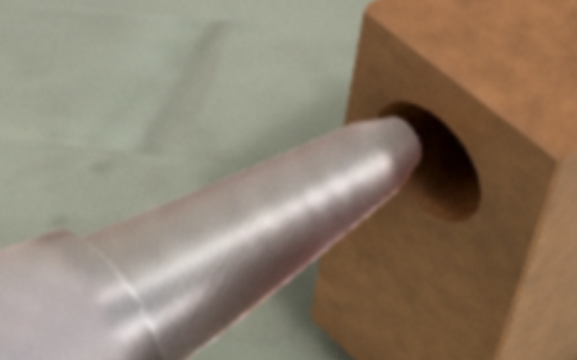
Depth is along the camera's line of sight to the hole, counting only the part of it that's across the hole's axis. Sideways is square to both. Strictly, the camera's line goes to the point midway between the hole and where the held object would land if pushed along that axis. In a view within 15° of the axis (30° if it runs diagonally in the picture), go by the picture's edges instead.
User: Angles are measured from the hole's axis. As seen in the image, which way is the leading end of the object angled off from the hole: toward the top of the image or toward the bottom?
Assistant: bottom
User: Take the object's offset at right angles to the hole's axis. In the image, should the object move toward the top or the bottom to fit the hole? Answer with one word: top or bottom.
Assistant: bottom
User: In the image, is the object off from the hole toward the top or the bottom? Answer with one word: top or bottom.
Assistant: top
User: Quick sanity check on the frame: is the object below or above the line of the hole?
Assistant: Above
